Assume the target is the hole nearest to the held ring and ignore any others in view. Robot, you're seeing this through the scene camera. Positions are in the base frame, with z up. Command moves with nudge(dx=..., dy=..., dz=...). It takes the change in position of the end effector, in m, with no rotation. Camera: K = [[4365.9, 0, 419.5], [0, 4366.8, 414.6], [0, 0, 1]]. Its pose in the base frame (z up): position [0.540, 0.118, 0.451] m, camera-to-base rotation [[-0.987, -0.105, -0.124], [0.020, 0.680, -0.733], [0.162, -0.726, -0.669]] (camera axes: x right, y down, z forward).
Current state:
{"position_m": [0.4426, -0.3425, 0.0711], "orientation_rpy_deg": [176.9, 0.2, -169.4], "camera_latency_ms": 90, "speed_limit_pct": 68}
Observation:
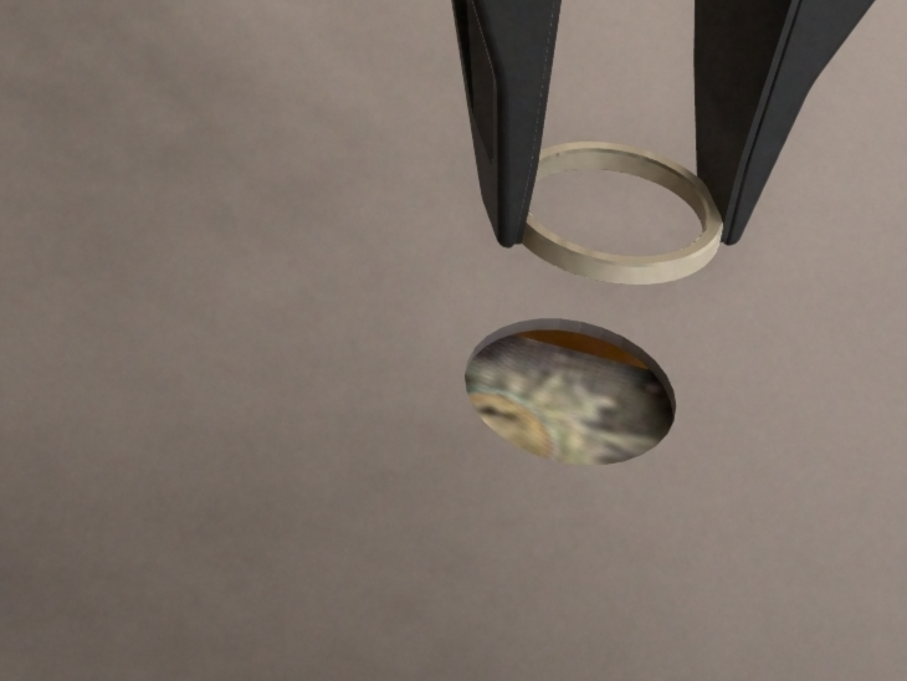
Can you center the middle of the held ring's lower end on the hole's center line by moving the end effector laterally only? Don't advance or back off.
nudge(dx=0.0003, dy=0.0028, dz=0.0000)
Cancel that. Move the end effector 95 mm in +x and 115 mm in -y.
nudge(dx=0.0950, dy=-0.1150, dz=0.0000)
